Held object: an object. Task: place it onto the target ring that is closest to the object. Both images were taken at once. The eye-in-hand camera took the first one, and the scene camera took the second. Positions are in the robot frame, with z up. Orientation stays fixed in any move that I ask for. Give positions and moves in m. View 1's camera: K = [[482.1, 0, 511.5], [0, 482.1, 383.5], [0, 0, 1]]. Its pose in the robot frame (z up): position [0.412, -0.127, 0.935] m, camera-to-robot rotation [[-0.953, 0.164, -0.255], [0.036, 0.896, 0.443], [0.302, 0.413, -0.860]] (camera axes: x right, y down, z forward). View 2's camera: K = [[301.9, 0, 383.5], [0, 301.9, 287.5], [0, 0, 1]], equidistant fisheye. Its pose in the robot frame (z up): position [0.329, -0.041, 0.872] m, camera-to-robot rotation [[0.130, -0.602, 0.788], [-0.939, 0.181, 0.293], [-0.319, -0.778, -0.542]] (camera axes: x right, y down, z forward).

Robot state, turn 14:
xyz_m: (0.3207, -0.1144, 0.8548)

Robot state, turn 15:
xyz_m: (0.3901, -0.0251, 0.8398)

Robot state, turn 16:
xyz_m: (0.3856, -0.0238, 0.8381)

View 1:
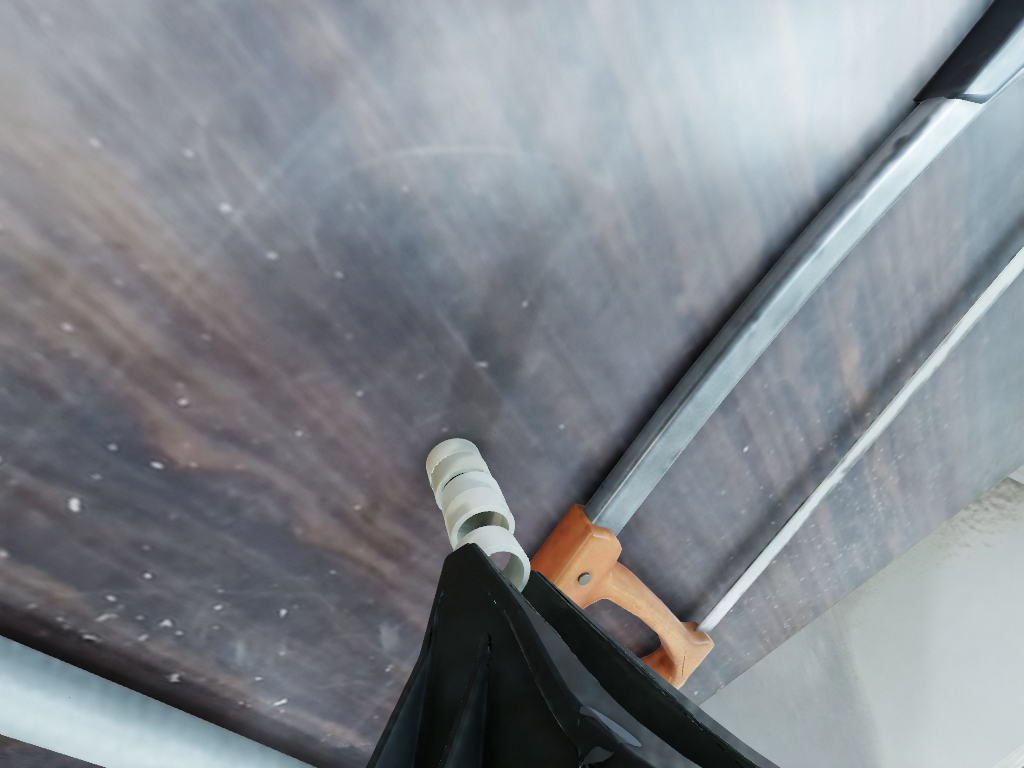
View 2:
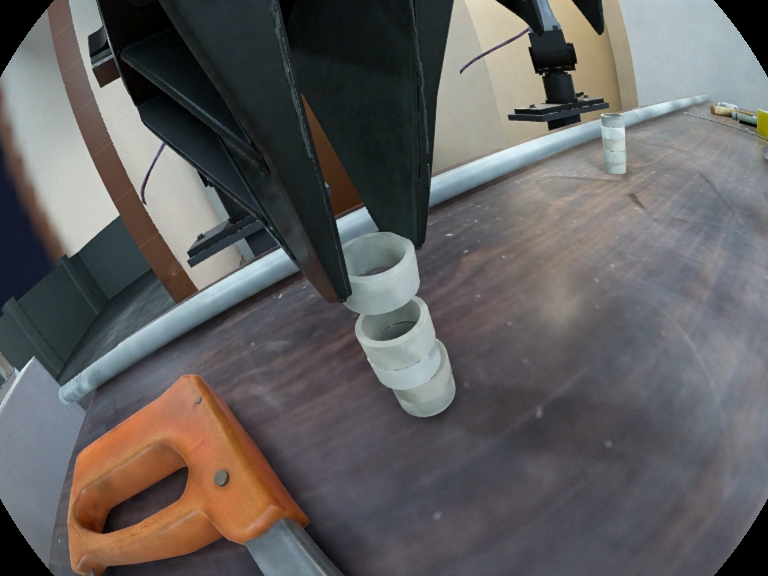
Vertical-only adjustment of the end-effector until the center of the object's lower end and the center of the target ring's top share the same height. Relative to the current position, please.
(0.0000, 0.0000, -0.0094)
